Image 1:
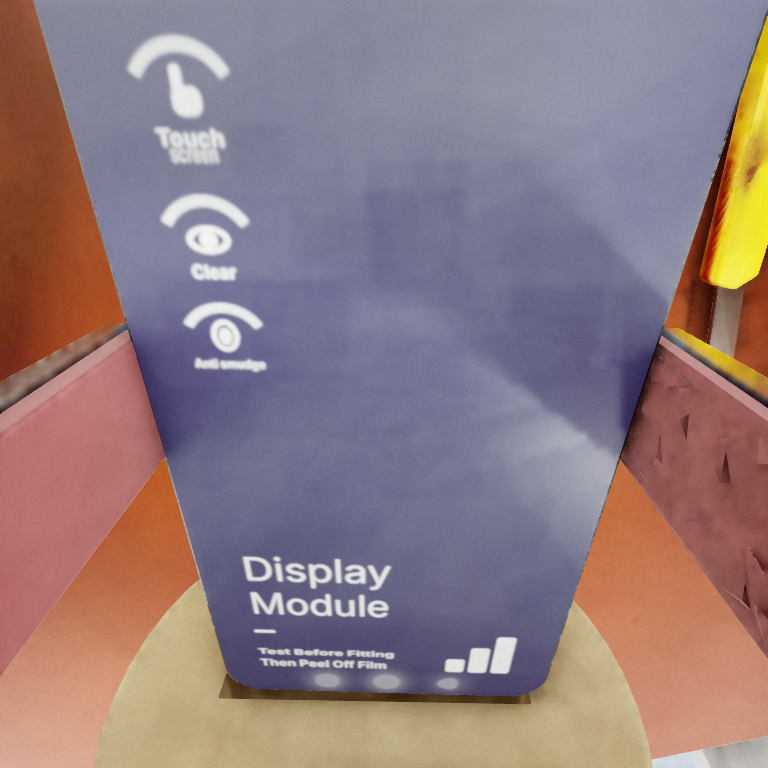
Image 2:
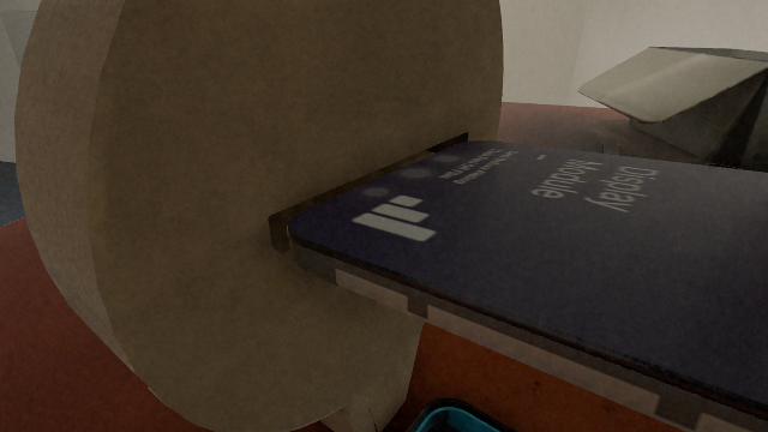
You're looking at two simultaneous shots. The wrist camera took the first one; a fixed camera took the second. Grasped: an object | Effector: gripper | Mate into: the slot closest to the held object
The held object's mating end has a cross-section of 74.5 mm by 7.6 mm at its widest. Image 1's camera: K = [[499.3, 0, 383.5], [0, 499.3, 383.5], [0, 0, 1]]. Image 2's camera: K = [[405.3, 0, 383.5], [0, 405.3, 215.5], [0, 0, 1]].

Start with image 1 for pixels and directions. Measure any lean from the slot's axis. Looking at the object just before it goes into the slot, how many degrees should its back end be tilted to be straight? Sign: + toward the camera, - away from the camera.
-4°
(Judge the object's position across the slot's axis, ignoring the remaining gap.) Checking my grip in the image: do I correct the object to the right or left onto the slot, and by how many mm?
Left, 3 mm
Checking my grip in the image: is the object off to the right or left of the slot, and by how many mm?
Right, 3 mm
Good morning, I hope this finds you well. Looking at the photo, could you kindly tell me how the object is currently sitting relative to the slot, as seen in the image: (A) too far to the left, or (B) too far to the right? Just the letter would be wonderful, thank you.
B
